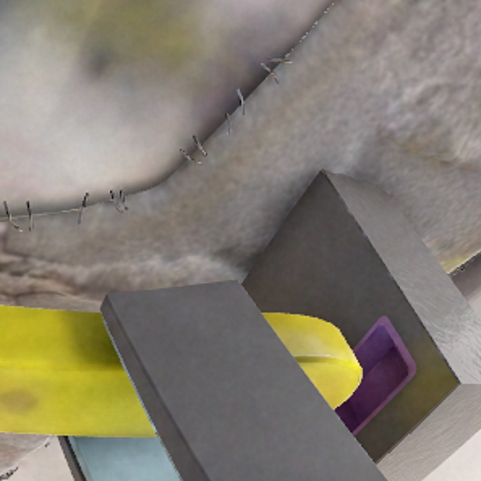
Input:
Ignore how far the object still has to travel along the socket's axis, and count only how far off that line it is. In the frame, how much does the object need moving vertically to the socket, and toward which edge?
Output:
2.5 mm, toward the bottom edge

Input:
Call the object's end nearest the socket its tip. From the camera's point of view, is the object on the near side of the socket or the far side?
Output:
The near side.

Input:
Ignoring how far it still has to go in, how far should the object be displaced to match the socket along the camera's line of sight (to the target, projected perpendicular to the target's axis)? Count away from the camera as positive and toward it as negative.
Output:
+6.8 mm

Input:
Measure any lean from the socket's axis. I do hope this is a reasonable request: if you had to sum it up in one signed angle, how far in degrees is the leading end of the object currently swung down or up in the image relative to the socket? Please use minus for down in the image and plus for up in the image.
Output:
+6°

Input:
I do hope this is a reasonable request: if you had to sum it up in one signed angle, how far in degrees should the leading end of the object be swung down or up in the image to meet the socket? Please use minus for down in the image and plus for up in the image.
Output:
-6°
